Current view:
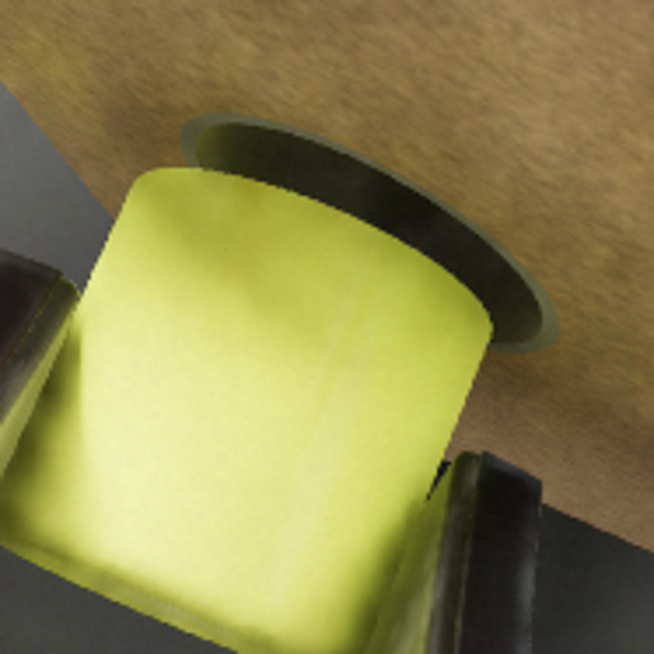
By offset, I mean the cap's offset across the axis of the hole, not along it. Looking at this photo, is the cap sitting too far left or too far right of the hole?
It's sitting too far left.
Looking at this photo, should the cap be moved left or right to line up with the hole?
It should be moved right.
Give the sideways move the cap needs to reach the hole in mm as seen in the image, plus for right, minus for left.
+2.8 mm
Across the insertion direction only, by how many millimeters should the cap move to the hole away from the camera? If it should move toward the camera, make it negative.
+1.5 mm
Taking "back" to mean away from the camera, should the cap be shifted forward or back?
back
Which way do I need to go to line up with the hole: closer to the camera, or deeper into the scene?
Deeper into the scene.
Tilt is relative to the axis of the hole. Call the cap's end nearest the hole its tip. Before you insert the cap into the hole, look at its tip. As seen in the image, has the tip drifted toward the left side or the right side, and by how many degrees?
The left side, 7 degrees
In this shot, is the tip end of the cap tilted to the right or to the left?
It's tilted to the left.
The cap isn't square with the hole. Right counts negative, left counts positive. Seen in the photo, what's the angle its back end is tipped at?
-7°
